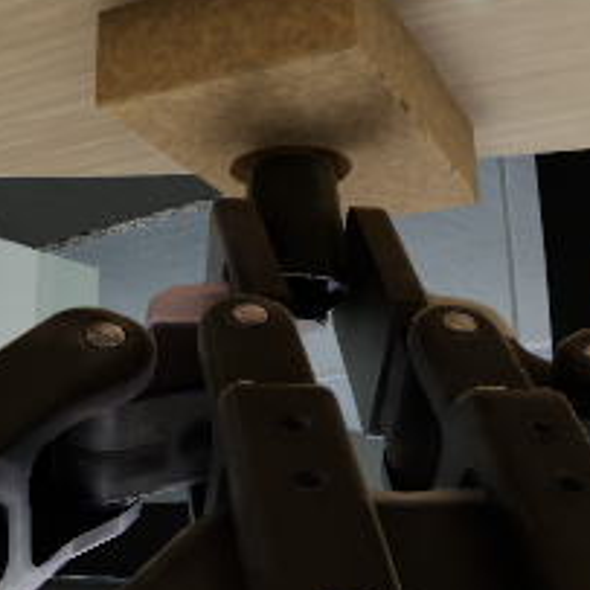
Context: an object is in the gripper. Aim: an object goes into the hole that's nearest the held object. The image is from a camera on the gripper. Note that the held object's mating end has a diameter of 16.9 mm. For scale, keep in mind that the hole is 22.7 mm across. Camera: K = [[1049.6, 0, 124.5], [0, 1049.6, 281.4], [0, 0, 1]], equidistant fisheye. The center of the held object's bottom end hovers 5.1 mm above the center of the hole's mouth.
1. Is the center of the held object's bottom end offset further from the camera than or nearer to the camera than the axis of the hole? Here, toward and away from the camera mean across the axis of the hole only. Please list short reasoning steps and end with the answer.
Leading end at (290, 174), hole at (290, 169)
Gap along the axis ≈ 5.1 mm
Pushed straight in, it lands at (289, 147)
Its miss has a component of 21.8 px nearer to the camera
Scale that way ≈ 2.11 px/mm
Offset = 21.8 / 2.11 = 10.3 mm
So: nearer
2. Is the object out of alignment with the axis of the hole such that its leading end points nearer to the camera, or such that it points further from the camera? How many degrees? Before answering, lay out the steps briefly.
If it were straight, the object would be seen about 68° from end-on
It's seen about 60° from end-on
Its tail end leans 68 - 60 = 8° nearer to the camera, so its leading end points further from the camera
So: 8° further
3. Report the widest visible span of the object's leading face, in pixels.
90
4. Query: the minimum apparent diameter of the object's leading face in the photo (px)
45
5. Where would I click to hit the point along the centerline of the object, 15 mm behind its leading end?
(294, 251)
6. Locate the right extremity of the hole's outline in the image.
(352, 167)
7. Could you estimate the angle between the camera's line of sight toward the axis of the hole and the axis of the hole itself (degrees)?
68
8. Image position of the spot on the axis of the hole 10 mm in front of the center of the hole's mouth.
(292, 220)
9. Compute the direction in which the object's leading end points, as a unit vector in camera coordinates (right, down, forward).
[0.03, -0.91, 0.42]
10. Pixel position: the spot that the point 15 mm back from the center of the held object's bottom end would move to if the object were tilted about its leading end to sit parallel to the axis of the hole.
(293, 256)
